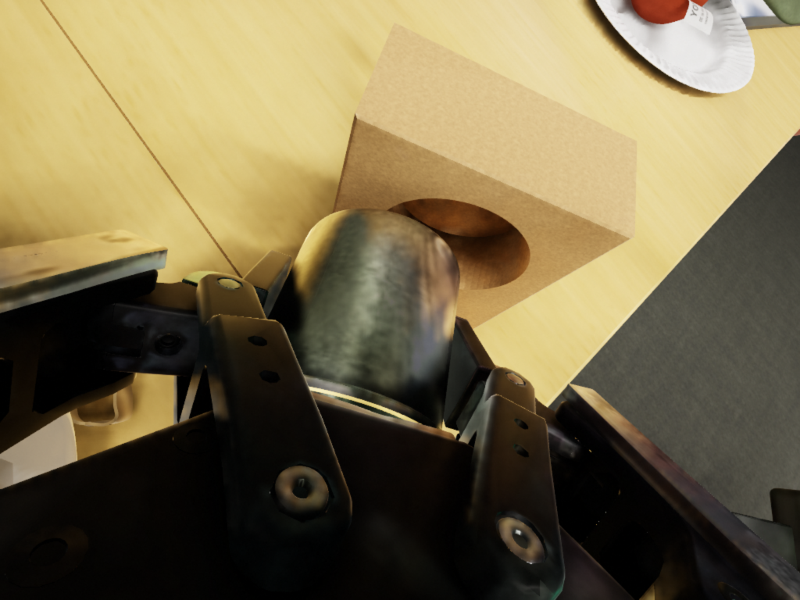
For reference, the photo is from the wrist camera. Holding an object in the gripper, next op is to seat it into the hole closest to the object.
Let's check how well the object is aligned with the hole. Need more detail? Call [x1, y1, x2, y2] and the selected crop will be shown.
[160, 70, 650, 560]
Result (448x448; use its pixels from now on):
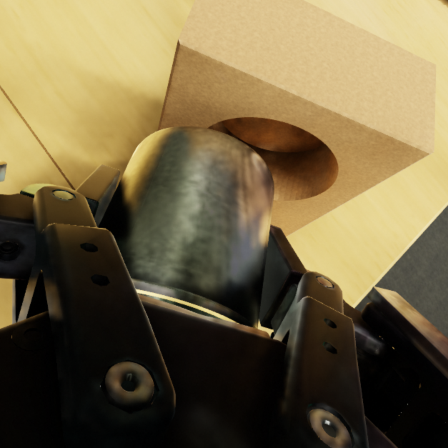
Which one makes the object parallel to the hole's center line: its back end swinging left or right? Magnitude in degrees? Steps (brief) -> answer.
Leading end at (204, 176)
50 mm back along its center line: (169, 294)
If it were straight, that would be at (164, 298)
The difference has a component of 5.3 px right
At about 2.97 px/mm, that's 5.3 / 2.97 = 1.8 mm
Its back end leans asin(1.8 / 50) = 2° that way, so its leading end points left
Answer: Left, 2 degrees
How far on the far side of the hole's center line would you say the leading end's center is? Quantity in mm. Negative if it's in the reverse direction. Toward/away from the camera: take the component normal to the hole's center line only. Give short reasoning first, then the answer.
Leading end at (204, 176), hole at (263, 165)
Gap along the axis ≈ 13.4 mm
Pushed straight in, it lands at (212, 149)
Its miss has a component of 2.2 px closer to the camera
Scale that way ≈ 1.29 px/mm
Offset = 2.2 / 1.29 = 1.7 mm
Answer: -1.7
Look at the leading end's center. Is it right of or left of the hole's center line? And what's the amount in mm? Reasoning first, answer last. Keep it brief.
Leading end at (204, 176), hole at (263, 165)
Gap along the axis ≈ 13.4 mm
Pushed straight in, it lands at (212, 149)
Its miss has a component of 53.7 px left
Scale that way ≈ 2.4 px/mm
Offset = 53.7 / 2.4 = 22.4 mm
Answer: Left, 22.4 mm
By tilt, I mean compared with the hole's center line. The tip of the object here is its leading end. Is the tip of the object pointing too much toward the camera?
No
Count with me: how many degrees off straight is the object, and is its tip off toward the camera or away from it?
9 degrees, away from the camera.
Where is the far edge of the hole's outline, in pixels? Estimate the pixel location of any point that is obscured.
(251, 196)
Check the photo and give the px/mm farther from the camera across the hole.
1.3
